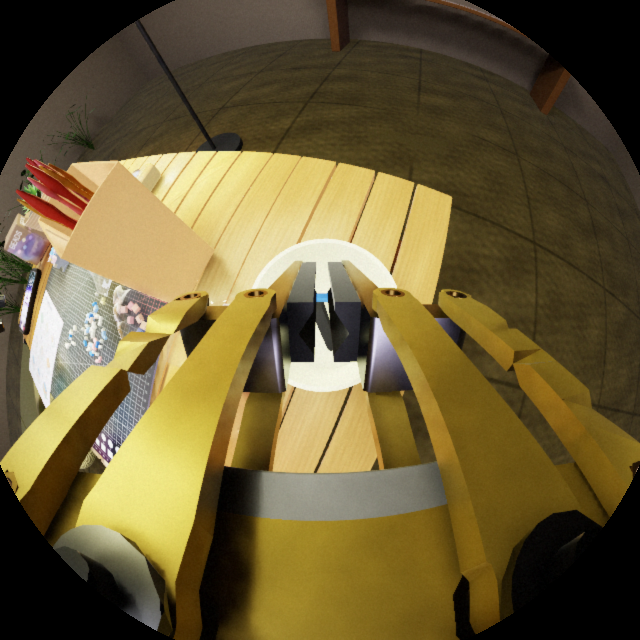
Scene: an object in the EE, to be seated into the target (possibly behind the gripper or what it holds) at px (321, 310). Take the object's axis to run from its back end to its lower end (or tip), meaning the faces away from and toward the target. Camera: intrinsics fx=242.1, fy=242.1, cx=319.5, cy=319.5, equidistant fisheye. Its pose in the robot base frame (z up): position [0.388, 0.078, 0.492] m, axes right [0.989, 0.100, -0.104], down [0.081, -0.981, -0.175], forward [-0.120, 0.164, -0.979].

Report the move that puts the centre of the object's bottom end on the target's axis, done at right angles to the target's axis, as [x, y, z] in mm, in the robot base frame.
[-0.2, -5.5, 0.0]

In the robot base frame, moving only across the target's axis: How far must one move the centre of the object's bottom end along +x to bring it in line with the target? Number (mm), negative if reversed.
-0.2

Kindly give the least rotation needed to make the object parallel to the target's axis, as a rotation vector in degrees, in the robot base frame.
[1, -6, 0]

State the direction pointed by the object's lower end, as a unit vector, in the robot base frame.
[-0.10, -0.01, -1.00]

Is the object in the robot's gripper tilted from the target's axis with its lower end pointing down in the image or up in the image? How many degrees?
0 degrees

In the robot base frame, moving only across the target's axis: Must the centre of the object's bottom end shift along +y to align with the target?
no

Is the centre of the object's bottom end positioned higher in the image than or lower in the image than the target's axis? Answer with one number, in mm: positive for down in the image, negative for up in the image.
-5.4
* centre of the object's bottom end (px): [322, 298]
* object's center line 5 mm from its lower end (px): [322, 296]
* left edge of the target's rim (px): [250, 312]
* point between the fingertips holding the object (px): [322, 280]
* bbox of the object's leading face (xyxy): [314, 295, 329, 301]
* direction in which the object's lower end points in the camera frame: [0.01, 0.18, 0.98]
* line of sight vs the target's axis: 14 degrees
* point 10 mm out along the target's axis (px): [320, 306]

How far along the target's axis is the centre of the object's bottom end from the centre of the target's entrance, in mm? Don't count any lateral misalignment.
Unclear from nearly end-on: about 0 to 11 mm. A look from the side would settle it.
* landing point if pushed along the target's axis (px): [323, 301]
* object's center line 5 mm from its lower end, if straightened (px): [321, 296]
